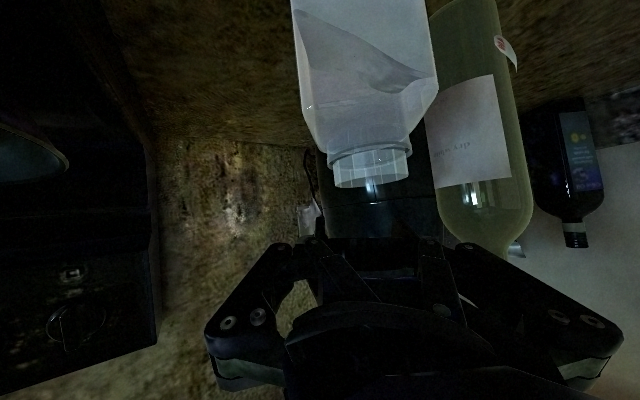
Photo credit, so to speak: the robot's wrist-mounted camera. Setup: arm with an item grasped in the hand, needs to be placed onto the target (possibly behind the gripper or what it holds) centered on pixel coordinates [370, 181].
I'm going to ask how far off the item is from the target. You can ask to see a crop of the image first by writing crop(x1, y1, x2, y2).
crop(270, 120, 470, 320)
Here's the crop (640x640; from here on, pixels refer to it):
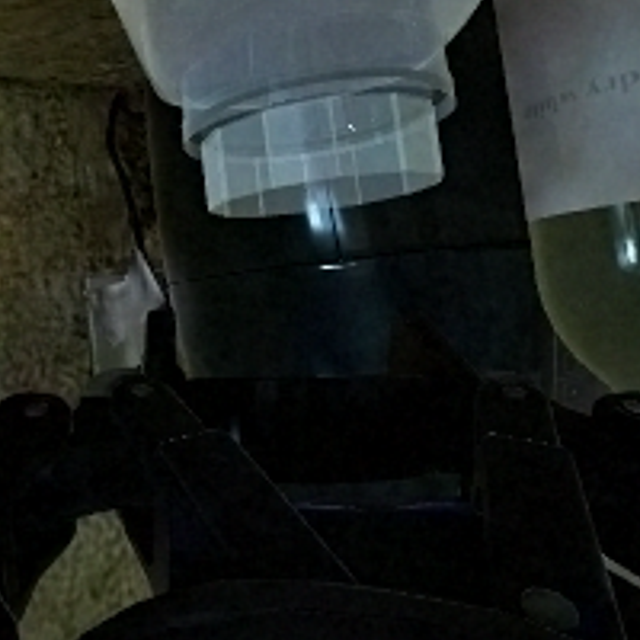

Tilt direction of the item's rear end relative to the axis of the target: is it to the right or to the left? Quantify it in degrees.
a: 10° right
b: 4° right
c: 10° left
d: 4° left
d

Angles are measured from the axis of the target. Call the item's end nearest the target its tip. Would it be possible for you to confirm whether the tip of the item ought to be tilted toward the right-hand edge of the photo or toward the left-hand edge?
It ought to be tilted toward the left-hand edge.

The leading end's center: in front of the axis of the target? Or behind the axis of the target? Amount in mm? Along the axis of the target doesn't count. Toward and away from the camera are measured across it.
Unclear from this view: somewhere between 0.0 mm and 21.0 mm behind. I'd look again from closer, or from another side.

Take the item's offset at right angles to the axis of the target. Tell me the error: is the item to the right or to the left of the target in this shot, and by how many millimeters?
To the left, 10.8 millimeters

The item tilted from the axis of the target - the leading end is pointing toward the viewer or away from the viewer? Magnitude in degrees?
away, 8°

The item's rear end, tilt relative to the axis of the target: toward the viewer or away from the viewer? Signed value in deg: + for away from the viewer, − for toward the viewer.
-8
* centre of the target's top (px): (322, 197)
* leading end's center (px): (294, 378)
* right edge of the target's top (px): (444, 180)
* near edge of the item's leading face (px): (290, 375)
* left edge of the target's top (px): (209, 212)
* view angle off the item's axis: 89°
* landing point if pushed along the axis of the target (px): (274, 209)
